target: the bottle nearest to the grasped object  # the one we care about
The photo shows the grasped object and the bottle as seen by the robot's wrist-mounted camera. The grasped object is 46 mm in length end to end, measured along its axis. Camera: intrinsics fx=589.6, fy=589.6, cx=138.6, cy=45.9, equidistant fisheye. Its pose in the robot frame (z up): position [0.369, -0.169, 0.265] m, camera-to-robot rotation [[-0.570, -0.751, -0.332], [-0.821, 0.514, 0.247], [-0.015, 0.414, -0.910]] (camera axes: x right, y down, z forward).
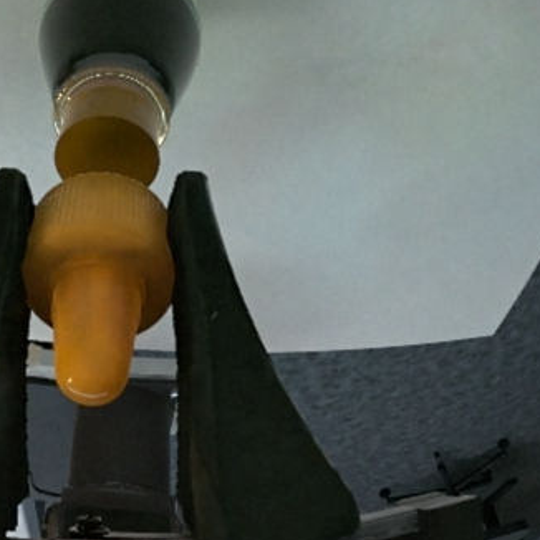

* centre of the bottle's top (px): [106, 161]
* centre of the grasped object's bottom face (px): [101, 233]
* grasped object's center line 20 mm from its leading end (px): [97, 291]
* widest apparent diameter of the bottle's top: 107 px
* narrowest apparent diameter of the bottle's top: 86 px
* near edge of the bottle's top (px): [111, 115]
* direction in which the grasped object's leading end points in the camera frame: [-0.02, -0.26, 0.97]
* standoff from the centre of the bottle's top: 18.7 mm
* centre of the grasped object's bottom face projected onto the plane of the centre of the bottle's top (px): [106, 181]
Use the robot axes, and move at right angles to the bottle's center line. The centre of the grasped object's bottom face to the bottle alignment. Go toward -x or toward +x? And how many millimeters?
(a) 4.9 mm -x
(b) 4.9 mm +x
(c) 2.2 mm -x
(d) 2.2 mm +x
b
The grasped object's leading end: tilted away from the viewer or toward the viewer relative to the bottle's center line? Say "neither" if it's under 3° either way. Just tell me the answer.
away
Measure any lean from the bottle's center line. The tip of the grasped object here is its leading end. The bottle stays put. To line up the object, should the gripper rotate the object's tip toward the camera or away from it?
Rotate the tip 10° toward the camera.
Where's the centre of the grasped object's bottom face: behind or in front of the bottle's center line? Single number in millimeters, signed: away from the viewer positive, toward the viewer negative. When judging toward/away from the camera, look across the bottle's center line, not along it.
6.1
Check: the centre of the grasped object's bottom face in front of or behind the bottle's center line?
behind
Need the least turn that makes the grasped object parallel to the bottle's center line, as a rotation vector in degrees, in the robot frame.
[-7, -7, 0]
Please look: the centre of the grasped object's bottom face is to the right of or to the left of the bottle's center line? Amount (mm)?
0.5 mm right
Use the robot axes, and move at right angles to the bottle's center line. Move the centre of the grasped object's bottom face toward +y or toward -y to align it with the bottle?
-y
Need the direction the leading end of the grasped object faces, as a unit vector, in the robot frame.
[-0.12, 0.12, -0.99]
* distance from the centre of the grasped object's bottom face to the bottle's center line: 6.1 mm
